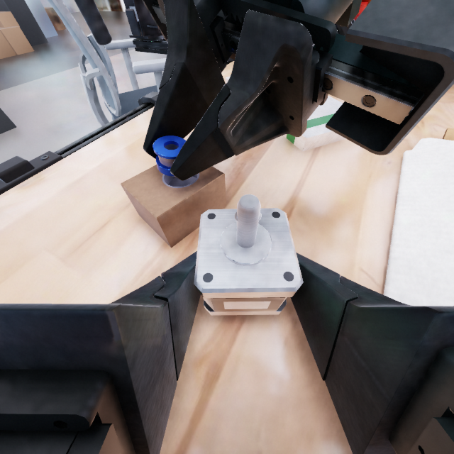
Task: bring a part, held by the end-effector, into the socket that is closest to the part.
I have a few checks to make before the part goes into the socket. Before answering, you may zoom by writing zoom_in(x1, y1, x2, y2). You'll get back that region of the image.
zoom_in(120, 110, 220, 210)
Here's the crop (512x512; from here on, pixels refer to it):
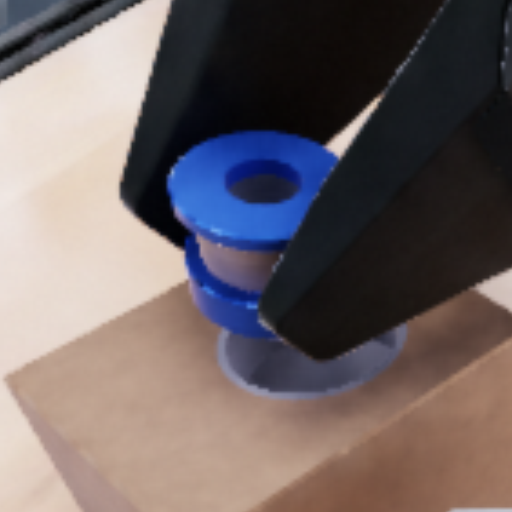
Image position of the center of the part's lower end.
[276, 285]
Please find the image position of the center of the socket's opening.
[312, 335]
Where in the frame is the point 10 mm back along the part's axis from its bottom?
[267, 213]
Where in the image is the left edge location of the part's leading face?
[191, 294]
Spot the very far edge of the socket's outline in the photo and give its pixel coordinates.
[298, 286]
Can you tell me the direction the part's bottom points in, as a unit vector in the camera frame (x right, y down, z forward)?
[-0.12, 0.56, 0.82]
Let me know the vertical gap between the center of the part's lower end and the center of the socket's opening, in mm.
8.2
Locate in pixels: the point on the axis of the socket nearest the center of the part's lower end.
[297, 281]
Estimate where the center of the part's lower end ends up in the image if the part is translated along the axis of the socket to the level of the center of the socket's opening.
[292, 340]
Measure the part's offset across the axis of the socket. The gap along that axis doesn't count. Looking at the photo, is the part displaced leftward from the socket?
Yes
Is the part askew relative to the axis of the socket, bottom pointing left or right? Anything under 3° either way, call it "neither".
left
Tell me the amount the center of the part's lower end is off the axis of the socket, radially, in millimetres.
2.6
